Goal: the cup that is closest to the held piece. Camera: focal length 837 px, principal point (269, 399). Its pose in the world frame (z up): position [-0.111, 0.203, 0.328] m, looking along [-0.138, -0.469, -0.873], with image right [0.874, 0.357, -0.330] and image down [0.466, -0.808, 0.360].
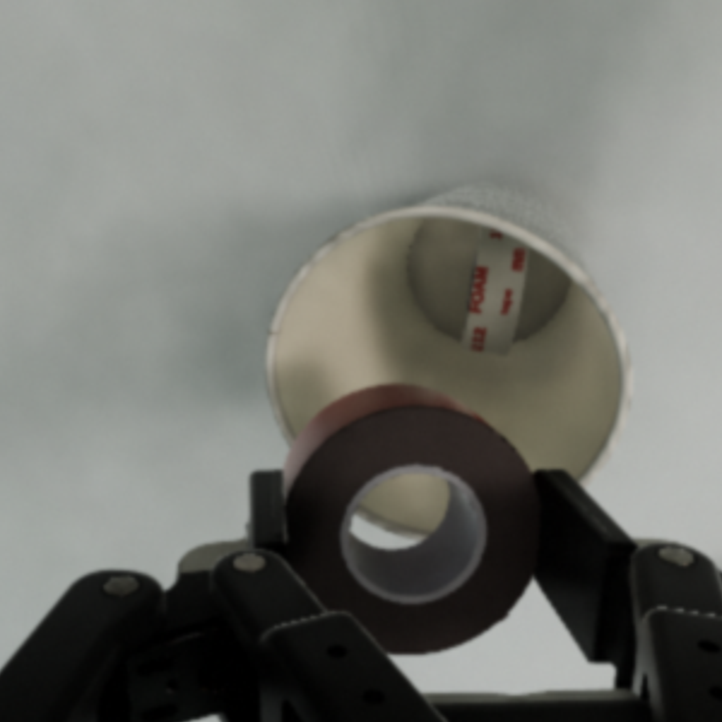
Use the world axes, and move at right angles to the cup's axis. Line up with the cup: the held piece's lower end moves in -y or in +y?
+y
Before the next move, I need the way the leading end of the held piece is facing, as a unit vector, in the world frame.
[-0.24, -0.31, -0.92]
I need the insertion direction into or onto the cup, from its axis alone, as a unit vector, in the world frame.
[0.00, 0.00, -1.00]
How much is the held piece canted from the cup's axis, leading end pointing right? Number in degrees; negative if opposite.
-15
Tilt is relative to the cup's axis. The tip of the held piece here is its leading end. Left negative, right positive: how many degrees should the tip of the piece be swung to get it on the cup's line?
15°
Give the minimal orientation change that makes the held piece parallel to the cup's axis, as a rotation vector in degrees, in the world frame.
[18, -14, 0]
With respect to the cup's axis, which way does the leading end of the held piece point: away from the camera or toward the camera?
Away
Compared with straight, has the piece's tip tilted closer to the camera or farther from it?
Farther from the camera.
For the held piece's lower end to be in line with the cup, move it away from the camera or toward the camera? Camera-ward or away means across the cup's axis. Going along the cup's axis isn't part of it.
Toward
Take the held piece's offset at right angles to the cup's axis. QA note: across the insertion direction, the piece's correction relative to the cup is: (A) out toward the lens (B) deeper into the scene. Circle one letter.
A
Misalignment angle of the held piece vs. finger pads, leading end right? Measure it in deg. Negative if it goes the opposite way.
0
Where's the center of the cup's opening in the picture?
(434, 386)
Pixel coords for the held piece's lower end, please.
(394, 497)
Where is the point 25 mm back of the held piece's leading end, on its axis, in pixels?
(414, 535)
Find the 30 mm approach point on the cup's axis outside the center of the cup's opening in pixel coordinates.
(412, 434)
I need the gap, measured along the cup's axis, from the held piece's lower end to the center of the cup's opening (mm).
24.2 mm
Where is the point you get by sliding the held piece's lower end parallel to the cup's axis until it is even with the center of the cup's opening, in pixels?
(413, 453)
